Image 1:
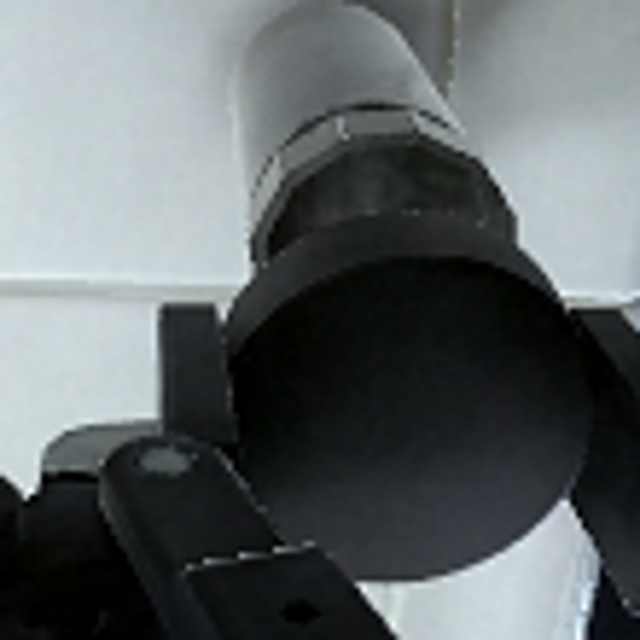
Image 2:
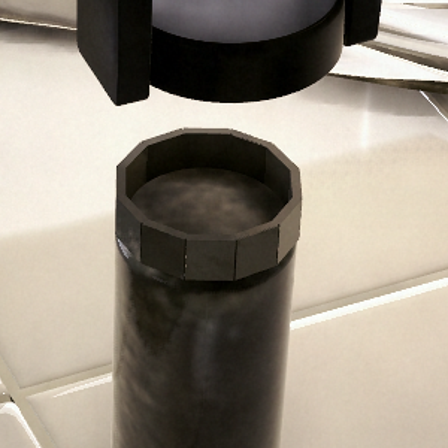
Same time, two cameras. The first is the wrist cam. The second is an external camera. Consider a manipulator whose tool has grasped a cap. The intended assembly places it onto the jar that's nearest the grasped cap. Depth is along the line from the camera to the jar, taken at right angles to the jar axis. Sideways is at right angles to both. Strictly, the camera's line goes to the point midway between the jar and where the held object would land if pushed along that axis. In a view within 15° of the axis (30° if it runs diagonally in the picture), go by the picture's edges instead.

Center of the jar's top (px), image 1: [386, 261]
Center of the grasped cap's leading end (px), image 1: [392, 377]
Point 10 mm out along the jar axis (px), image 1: [397, 290]
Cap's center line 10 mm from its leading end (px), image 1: [405, 423]
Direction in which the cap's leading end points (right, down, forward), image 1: [0.00, -0.46, 0.89]
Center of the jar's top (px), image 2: [208, 181]
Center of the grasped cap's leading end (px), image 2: [229, 42]
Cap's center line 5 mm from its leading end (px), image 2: [229, 21]
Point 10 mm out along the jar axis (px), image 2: [210, 143]
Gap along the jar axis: 33 mm
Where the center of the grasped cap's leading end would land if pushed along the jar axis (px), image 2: [222, 173]
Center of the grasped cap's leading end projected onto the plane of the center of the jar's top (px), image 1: [359, 270]
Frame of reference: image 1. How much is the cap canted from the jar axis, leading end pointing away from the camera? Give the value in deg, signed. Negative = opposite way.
-4
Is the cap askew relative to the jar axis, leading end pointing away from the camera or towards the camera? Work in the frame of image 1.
Towards
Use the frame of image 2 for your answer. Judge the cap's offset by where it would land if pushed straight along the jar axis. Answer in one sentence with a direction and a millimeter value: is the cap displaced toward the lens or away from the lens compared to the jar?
It is displaced 3 mm away from the lens.
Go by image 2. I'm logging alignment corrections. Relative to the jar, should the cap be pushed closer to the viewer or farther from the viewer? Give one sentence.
It should be pushed closer to the viewer.
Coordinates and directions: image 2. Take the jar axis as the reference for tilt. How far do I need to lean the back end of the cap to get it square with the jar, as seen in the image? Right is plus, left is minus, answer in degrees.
3°
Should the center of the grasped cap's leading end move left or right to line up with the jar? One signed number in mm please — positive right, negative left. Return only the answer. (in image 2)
-3
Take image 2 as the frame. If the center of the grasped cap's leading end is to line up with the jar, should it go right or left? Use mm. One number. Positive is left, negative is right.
3
